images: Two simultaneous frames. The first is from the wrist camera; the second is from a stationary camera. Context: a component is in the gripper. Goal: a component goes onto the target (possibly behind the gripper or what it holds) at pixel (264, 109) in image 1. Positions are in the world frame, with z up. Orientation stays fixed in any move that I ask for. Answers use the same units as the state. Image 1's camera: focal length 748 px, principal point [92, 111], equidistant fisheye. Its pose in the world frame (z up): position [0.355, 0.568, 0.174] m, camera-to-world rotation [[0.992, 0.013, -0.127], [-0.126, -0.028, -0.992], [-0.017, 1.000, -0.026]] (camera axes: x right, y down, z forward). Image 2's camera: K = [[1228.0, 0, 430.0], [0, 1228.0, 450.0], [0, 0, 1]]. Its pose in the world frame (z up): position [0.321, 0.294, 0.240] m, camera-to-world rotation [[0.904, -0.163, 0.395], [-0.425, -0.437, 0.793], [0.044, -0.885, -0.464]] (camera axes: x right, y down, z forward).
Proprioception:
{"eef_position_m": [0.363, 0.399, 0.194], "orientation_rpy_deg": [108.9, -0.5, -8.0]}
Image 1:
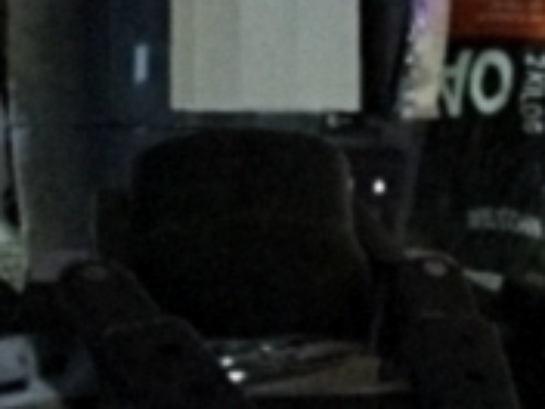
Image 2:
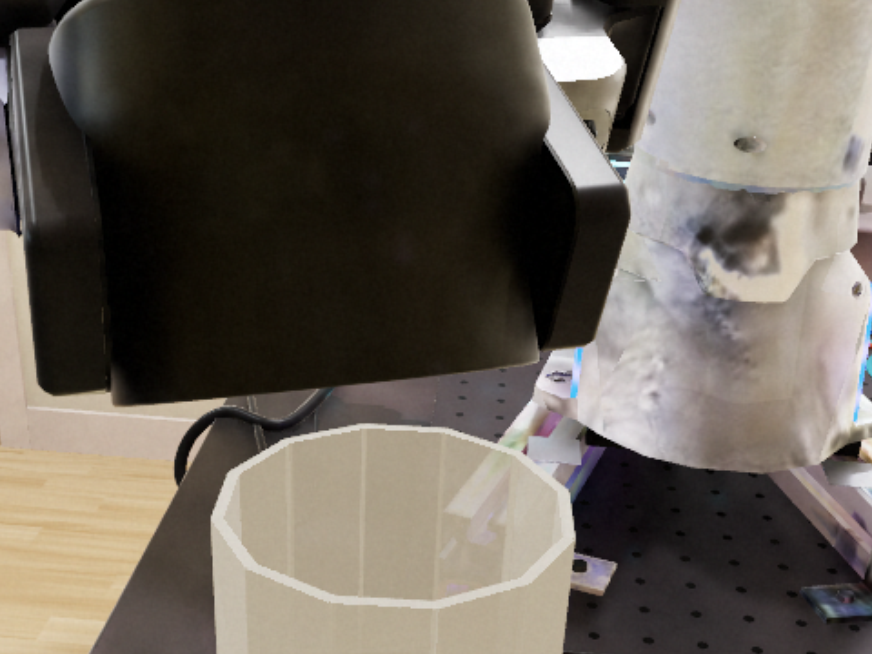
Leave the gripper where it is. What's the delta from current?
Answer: [0.000, 0.000, 0.000]
